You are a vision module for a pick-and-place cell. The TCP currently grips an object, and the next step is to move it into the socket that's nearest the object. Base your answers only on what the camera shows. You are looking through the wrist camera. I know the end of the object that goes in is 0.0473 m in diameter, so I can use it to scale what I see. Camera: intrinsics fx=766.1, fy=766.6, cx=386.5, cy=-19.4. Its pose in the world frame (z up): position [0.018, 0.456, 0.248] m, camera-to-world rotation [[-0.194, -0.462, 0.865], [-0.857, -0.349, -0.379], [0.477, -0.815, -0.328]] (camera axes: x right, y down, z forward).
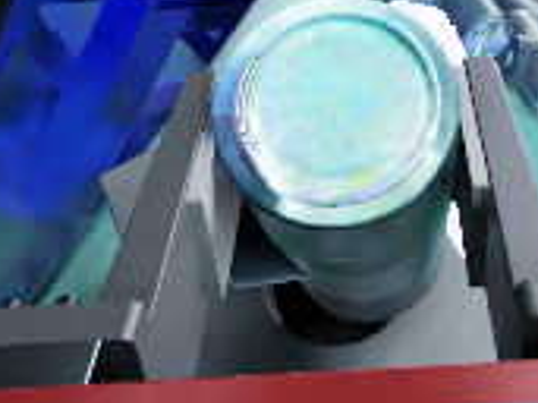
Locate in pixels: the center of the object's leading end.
(368, 240)
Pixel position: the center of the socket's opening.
(337, 261)
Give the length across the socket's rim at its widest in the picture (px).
163 px
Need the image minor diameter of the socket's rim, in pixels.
153 px
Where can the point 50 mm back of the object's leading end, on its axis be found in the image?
(357, 193)
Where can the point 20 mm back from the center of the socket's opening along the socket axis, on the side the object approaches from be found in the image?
(329, 241)
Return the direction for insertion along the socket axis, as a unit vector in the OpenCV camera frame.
[0.06, 0.58, 0.82]
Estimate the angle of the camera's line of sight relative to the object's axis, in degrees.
14°
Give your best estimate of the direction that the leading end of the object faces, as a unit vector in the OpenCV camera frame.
[0.04, 0.53, 0.85]
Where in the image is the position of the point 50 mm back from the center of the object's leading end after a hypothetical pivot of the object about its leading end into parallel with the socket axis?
(354, 182)
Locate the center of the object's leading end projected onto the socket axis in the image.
(336, 258)
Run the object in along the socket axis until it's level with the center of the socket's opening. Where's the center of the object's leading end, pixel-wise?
(369, 243)
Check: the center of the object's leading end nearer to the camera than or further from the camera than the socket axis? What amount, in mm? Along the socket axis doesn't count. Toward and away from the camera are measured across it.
Further, 1.6 mm
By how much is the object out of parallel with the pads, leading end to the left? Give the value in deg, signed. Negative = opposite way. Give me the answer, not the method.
-1
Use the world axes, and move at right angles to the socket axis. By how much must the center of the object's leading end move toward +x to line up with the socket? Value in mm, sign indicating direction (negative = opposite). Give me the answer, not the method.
-2.4
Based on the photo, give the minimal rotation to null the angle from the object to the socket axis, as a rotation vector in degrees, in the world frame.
[0, 3, -2]
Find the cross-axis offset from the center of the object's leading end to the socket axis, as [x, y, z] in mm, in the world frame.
[-2.4, 7.9, -7.6]
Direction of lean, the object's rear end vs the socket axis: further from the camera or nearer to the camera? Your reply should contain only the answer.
Nearer
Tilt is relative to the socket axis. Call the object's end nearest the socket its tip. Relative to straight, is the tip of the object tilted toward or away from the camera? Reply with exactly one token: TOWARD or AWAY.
AWAY
